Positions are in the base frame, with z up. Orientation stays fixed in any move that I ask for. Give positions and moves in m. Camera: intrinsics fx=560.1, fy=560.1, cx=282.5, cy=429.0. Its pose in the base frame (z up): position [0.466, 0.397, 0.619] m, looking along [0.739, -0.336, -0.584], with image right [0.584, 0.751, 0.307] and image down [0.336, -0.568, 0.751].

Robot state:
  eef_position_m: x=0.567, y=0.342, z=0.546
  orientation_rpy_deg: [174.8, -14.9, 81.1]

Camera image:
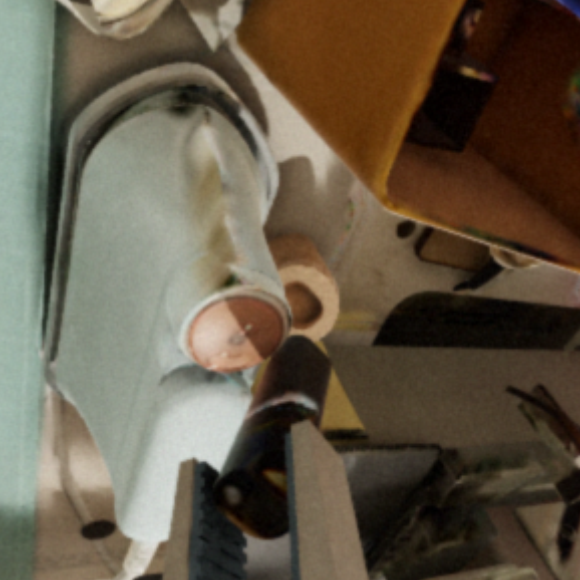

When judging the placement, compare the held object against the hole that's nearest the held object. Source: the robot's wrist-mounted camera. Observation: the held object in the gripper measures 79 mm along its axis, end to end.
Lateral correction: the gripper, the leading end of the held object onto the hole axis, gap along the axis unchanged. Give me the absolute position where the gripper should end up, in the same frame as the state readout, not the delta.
x=0.562, y=0.338, z=0.543
